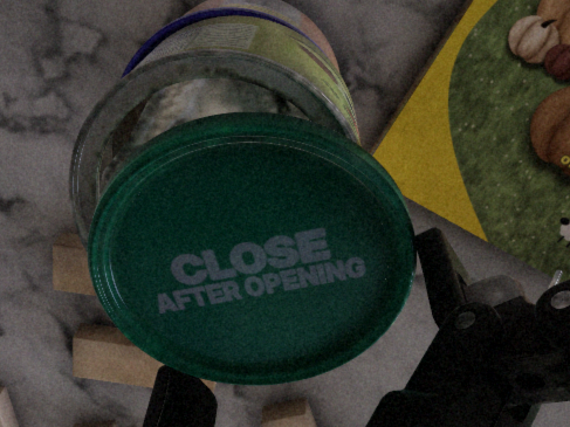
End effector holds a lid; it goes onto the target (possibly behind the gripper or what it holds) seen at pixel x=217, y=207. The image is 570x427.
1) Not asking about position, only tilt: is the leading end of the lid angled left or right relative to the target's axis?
left
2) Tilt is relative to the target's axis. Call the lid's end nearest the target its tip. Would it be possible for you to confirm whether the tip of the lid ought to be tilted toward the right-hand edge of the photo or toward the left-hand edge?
It ought to be tilted toward the right-hand edge.
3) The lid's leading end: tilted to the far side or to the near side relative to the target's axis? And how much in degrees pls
near side, 10°
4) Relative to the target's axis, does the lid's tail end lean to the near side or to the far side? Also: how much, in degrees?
far side, 10°
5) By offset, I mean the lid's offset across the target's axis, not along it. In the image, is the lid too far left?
No
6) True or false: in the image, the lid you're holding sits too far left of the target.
False
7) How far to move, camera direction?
8.1 mm toward the camera.
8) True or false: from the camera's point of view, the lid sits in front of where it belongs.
False
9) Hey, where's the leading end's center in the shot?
(252, 259)
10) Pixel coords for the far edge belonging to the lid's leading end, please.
(222, 366)
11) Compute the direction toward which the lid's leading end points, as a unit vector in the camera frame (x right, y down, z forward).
[0.01, -0.62, 0.78]
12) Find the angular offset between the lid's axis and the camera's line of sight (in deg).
38°
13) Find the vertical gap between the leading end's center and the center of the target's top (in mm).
10.5 mm
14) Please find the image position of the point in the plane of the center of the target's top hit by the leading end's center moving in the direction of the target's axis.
(255, 242)
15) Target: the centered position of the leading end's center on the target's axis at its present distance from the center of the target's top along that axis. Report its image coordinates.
(213, 222)
